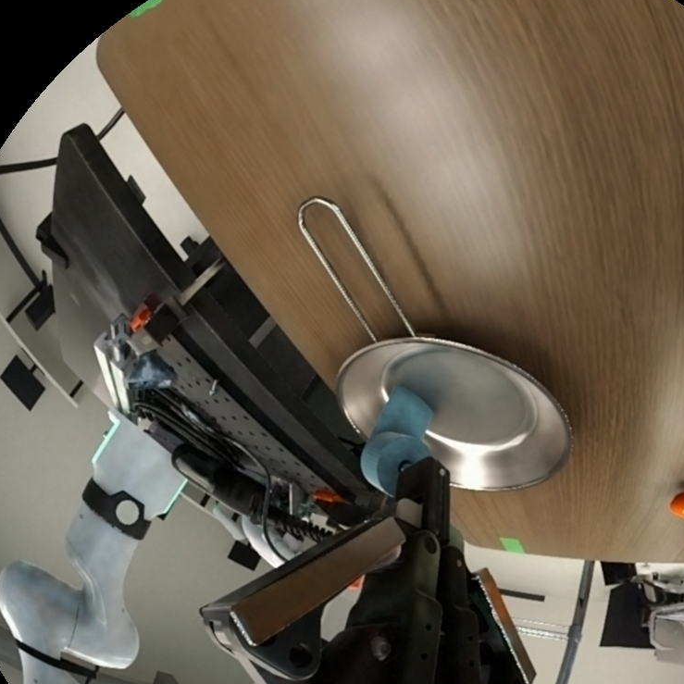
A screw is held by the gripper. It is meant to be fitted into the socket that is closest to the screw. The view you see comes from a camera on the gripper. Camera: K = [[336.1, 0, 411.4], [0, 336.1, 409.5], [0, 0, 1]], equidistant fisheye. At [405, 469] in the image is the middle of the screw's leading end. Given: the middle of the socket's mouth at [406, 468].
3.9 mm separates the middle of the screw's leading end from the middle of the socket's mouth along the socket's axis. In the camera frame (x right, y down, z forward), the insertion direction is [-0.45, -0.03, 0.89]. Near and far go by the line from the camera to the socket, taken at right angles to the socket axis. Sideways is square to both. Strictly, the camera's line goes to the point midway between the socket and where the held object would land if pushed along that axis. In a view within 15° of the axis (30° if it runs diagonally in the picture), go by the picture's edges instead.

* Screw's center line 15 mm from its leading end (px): [423, 471]
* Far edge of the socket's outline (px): [413, 471]
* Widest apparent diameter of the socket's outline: 17 px
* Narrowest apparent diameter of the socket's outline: 15 px
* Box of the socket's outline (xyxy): [398, 459, 413, 476]
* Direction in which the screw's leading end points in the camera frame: [-0.56, 0.10, 0.83]
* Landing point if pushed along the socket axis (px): [402, 468]
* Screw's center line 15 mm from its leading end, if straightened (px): [420, 475]
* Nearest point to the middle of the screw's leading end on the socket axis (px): [409, 469]
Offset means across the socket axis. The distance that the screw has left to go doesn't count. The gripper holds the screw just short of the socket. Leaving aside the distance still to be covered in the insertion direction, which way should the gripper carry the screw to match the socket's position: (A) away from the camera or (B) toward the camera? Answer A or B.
A
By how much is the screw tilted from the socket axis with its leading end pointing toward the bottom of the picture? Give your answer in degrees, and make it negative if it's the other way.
10
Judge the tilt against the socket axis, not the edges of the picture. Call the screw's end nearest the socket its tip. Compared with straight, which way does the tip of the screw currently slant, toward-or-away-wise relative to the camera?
Toward the camera
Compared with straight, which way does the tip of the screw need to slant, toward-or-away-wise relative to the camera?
Away from the camera
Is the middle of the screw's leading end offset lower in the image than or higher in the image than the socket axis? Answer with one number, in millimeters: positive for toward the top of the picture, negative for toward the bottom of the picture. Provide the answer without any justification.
-0.7
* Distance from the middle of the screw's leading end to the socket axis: 2.0 mm
